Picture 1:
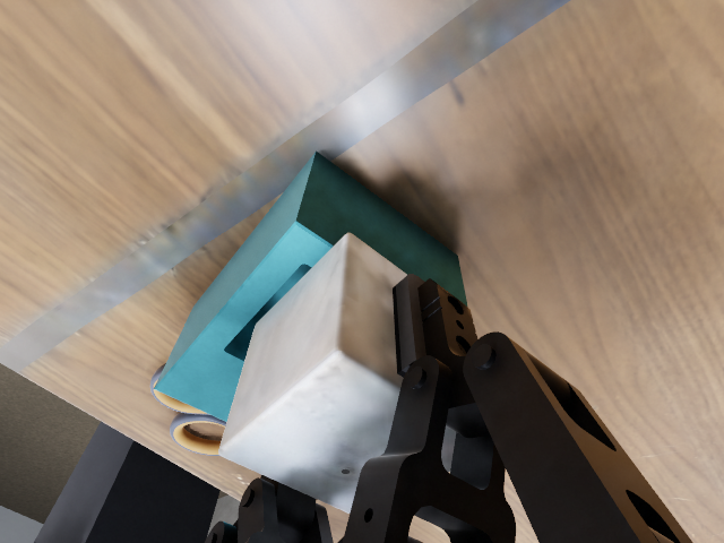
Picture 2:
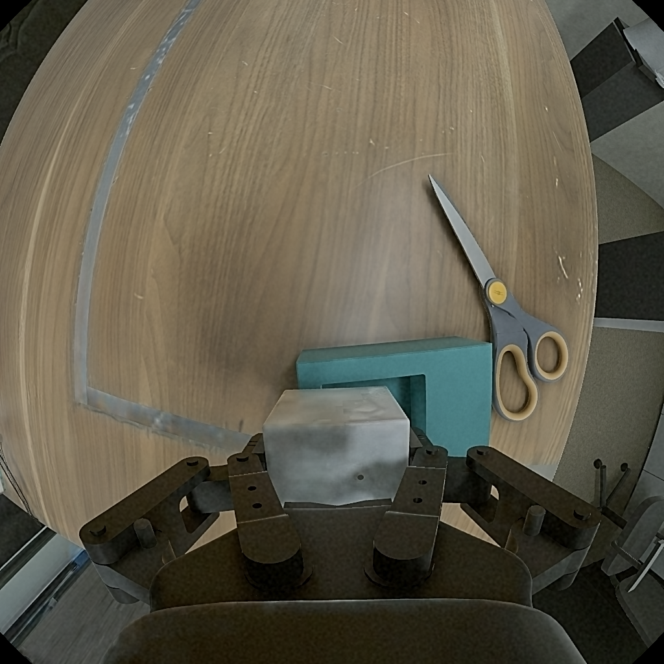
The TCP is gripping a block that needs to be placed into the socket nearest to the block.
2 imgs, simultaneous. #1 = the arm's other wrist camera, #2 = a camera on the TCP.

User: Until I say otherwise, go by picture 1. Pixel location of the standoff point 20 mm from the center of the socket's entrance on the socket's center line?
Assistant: (316, 387)
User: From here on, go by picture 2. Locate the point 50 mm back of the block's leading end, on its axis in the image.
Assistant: (338, 483)
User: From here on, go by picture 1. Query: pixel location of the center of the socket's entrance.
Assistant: (323, 345)
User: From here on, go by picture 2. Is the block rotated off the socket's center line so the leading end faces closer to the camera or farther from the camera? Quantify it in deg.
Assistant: farther, 1°
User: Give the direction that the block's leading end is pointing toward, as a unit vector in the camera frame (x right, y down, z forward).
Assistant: [0.01, -0.07, 1.00]
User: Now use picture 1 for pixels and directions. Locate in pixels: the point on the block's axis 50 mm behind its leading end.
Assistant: (353, 441)
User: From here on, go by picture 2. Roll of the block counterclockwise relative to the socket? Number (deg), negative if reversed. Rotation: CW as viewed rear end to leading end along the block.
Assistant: -2
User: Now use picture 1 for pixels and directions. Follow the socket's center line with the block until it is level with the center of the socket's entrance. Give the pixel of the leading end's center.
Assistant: (358, 314)
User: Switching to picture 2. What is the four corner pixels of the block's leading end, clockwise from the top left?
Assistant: (284, 389), (386, 385), (386, 474), (292, 478)
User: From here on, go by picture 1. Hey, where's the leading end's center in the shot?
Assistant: (358, 319)
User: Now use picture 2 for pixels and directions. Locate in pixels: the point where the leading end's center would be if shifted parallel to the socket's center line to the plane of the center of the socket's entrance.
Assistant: (337, 433)
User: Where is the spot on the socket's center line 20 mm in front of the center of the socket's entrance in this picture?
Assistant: (383, 444)
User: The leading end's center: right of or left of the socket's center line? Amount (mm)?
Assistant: left, 21.6 mm
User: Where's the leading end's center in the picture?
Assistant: (337, 435)
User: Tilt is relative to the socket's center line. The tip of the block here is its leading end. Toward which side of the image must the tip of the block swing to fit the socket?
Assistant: Left
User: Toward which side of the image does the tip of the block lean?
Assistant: Right
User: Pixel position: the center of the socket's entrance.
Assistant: (376, 429)
